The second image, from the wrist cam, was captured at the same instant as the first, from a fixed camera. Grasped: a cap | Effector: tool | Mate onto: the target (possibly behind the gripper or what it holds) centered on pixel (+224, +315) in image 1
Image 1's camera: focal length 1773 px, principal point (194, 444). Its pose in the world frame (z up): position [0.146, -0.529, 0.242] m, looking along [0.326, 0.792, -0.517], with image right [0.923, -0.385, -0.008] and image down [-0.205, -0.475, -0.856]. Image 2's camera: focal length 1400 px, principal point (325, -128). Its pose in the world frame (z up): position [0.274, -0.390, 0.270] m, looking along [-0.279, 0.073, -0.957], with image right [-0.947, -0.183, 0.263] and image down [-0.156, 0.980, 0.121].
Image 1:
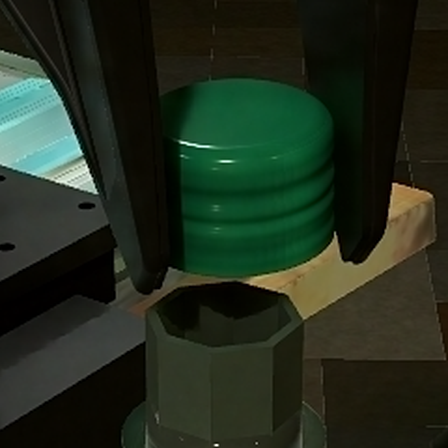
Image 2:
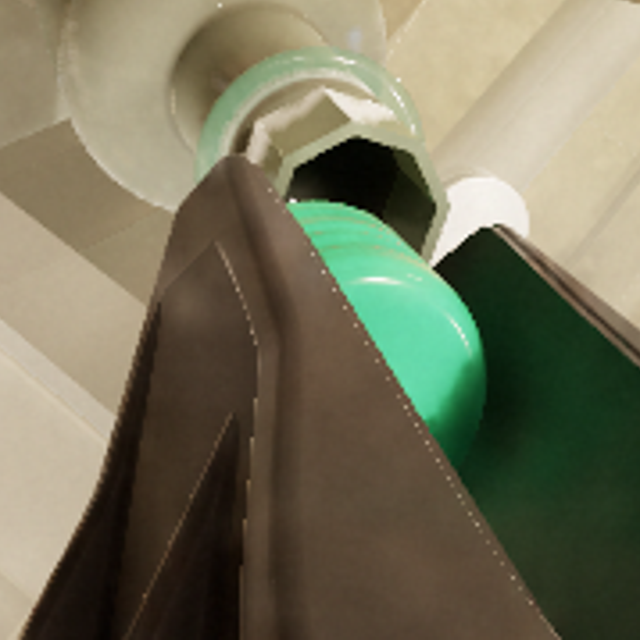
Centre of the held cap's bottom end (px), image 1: (236, 231)
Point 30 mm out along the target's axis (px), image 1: (224, 88)
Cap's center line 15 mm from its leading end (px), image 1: (233, 124)
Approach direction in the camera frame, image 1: [0.01, 0.86, 0.52]
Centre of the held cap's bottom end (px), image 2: (301, 330)
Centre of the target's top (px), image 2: (356, 217)
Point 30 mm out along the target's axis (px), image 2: (462, 350)
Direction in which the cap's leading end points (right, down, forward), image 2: [-0.31, -0.09, 0.95]
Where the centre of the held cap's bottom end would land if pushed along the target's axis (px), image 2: (284, 301)
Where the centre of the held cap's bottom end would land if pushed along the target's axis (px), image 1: (235, 278)
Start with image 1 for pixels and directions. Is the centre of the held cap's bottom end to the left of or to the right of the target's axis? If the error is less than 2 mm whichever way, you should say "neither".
neither
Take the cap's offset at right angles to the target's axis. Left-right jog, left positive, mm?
1.5 mm
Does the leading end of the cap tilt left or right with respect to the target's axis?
Right
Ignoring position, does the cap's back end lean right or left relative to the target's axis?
Left
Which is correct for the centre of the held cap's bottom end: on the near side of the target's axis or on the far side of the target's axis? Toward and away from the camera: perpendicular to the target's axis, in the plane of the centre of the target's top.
Far side
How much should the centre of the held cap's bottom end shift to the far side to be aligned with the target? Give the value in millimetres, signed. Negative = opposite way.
-10.9
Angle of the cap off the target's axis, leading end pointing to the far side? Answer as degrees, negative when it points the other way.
3
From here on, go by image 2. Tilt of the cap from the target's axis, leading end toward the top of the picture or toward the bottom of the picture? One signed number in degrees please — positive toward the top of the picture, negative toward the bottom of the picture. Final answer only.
-2
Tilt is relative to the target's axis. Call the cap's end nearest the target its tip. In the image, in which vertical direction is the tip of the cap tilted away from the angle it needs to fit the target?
Down
